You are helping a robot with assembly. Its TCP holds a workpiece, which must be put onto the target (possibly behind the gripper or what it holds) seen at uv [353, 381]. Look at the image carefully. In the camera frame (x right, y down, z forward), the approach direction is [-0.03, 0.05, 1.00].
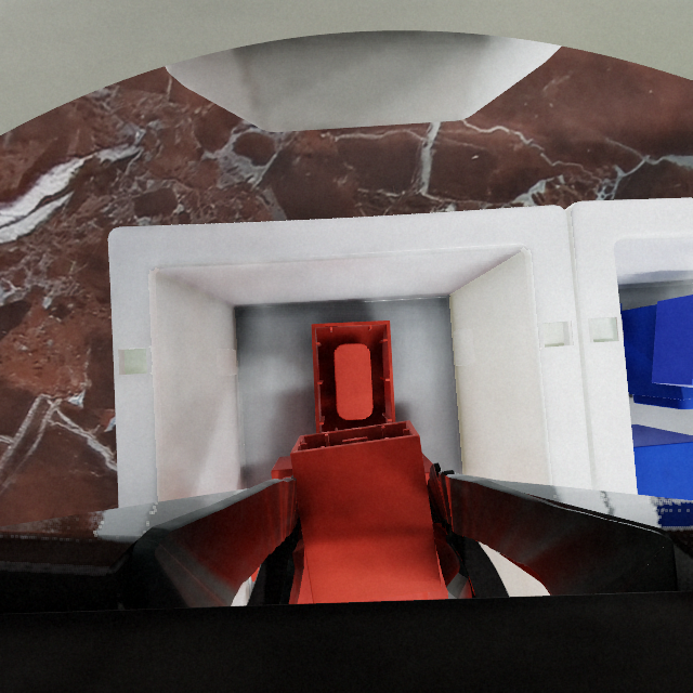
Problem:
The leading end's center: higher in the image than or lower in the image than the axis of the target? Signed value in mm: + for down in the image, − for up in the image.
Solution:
30.0
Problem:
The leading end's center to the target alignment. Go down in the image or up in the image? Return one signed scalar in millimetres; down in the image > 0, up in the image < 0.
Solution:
-30.0
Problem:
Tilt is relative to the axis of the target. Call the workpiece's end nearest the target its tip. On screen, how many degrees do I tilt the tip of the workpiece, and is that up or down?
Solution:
4°, down
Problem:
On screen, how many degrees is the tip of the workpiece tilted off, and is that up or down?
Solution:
4°, up
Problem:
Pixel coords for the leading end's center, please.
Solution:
(364, 493)
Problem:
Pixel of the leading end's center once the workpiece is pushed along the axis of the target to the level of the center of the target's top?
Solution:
(356, 457)
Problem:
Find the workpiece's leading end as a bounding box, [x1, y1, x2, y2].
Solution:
[299, 420, 429, 565]
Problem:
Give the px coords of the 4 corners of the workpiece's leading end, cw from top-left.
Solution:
(299, 435), (410, 420), (429, 551), (319, 565)
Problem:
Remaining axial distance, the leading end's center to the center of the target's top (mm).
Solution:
Unclear when looking along the axis: about 36 to 51 mm. A look from the side would settle it.
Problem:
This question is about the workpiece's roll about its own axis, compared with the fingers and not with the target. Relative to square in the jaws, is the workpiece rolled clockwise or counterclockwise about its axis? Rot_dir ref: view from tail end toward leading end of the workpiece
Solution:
Counterclockwise
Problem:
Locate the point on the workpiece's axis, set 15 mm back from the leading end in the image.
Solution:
(365, 520)
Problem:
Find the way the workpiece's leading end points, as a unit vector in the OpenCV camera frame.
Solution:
[0.03, -0.03, 1.00]
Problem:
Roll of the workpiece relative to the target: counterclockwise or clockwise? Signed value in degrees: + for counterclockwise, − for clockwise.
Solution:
6
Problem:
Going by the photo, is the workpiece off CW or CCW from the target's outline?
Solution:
It's off 6° CCW.
